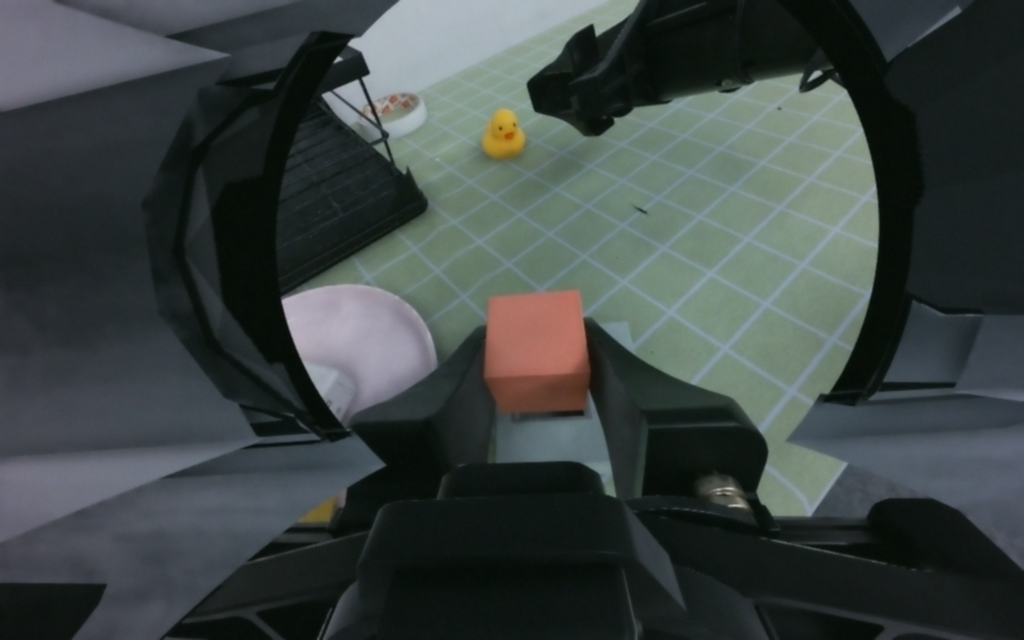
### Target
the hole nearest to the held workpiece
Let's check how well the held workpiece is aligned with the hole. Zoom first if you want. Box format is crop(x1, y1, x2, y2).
crop(460, 260, 660, 460)
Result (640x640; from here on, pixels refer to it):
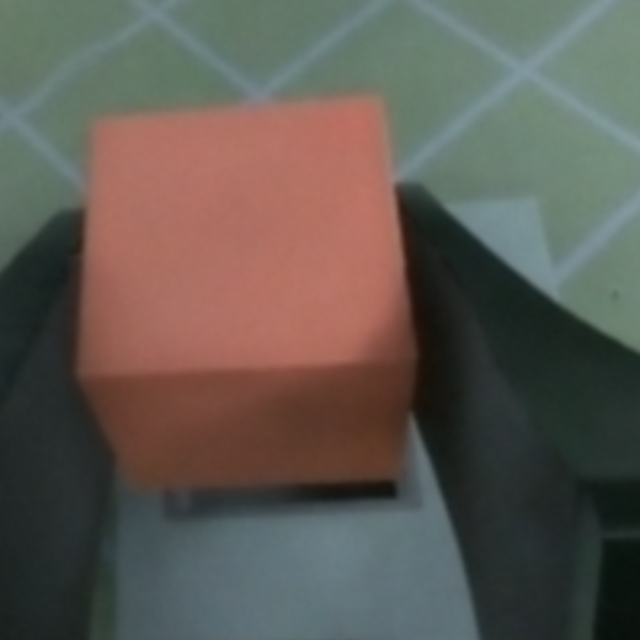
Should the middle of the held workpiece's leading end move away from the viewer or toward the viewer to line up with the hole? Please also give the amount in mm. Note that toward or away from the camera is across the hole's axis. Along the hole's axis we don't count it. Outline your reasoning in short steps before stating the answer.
Lower end at [258, 362], hole at [283, 394]
Gap along the axis ≈ 27.6 mm
Pushed straight in, it lands at [269, 432]
Its miss has a component of 36.2 px toward the viewer
Scale that way ≈ 5.9 px/mm
Offset = 36.2 / 5.9 = 6.1 mm
Answer: away, 6.1 mm
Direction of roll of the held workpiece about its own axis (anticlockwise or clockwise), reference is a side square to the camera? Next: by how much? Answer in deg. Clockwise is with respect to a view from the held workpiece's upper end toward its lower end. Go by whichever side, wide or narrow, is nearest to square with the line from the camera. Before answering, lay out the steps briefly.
Across its lower end, its midline runs from [132, 369] to [387, 356]
Square to the camera, that would run from [132, 380] to [386, 345]
So it's rolled about 5° clockwise
Answer: clockwise, 5 degrees
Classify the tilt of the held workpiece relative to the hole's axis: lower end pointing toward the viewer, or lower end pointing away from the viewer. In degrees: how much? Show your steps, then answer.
Lower end at [258, 362]
30 mm back along its center line: [241, 247]
If it were straight, that would be at [241, 255]
The difference has a component of 8.1 px away from the viewer
At about 7.56 px/mm, that's 8.1 / 7.56 = 1.1 mm
Its upper end leans asin(1.1 / 30) = 2° that way, so its lower end points toward the viewer
Answer: toward, 2 degrees
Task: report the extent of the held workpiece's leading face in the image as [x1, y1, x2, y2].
[128, 247, 403, 491]
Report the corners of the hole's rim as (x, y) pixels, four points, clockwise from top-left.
[173, 304], [381, 290], [409, 498], [175, 509]
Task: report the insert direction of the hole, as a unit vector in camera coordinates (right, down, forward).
[0.14, 0.54, 0.83]
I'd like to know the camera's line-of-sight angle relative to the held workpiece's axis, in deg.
26 degrees
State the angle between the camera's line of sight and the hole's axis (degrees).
22 degrees
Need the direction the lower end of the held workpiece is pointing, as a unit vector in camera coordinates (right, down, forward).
[0.14, 0.57, 0.81]
